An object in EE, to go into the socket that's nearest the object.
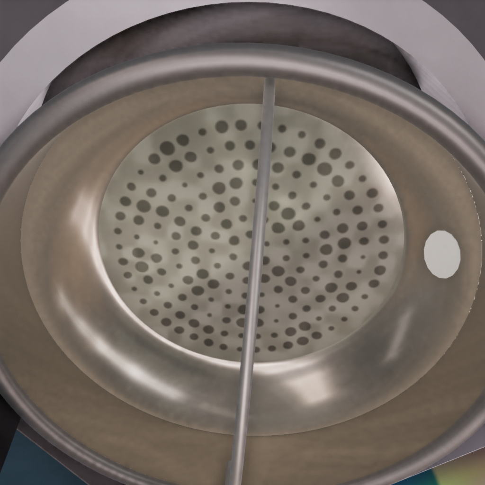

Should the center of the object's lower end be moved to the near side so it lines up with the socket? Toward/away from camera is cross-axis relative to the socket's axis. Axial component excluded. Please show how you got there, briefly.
Leading end at [249, 247], socket at [244, 260]
Gap along the axis ≈ 2.3 mm
Pushed straight in, it lands at [248, 236]
Its miss has a component of 23.3 px to the near side
Scale that way ≈ 7.16 px/mm
Offset = 23.3 / 7.16 = 3.3 mm
Answer: no

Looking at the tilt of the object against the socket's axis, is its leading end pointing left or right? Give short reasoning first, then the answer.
Leading end at [249, 247]
20 mm back along its center line: [241, 379]
If it were straight, that would be at [266, 378]
The difference has a component of 25.3 px left
At about 12.08 px/mm, that's 25.3 / 12.08 = 2.1 mm
Its rear end leans asin(2.1 / 20) = 6° that way, so its leading end points right
Answer: right

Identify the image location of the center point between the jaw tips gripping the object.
[246, 302]

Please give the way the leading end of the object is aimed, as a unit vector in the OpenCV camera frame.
[0.04, -0.54, 0.84]

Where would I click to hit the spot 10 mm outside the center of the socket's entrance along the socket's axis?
[250, 314]
